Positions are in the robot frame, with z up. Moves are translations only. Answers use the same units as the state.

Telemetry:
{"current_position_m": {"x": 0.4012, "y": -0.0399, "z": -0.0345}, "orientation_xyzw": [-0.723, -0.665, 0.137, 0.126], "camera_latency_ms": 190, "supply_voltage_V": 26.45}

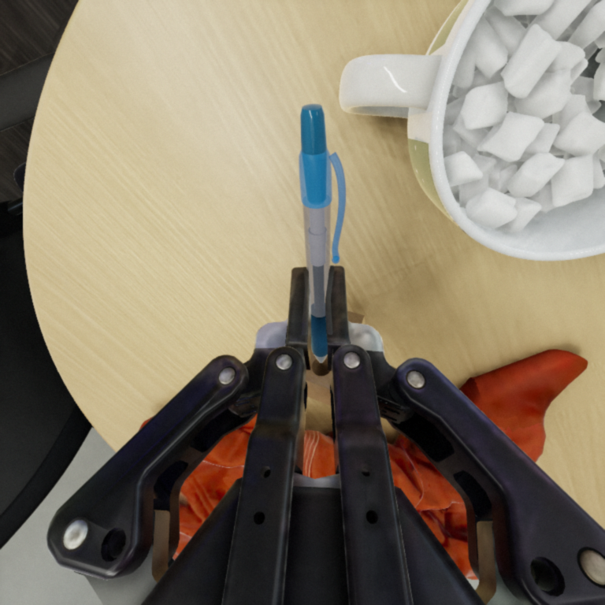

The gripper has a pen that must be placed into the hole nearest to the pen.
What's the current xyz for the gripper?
{"x": 0.4012, "y": -0.0399, "z": -0.0345}
